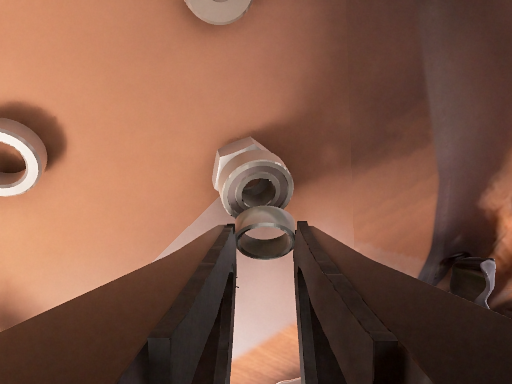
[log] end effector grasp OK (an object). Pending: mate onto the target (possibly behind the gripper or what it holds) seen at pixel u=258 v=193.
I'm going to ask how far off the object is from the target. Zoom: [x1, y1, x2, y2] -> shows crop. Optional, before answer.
[160, 110, 340, 290]
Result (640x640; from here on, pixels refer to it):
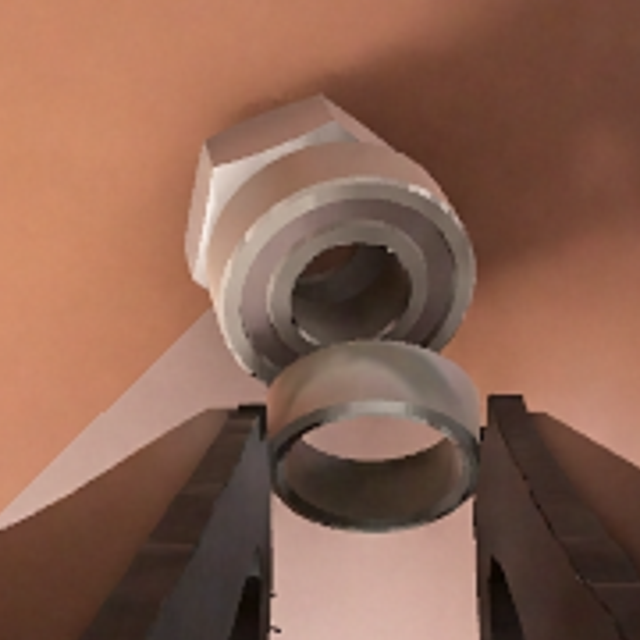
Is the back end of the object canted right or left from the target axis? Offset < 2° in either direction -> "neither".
left
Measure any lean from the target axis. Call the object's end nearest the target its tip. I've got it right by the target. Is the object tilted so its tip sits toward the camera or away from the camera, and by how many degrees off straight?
Tip toward the camera, 10°
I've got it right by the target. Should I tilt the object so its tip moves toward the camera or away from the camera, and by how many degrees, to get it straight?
Tip away from the camera, 10°
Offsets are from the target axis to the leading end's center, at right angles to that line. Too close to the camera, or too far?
Too far.
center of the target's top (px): (350, 297)
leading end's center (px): (372, 405)
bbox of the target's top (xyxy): [220, 180, 478, 404]
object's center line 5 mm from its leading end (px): (373, 455)
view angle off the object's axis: 52°
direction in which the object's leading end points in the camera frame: [0.00, -0.73, 0.68]
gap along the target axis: 4.2 mm
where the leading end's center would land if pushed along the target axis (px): (360, 375)
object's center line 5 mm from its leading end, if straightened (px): (387, 443)
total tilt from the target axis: 19°
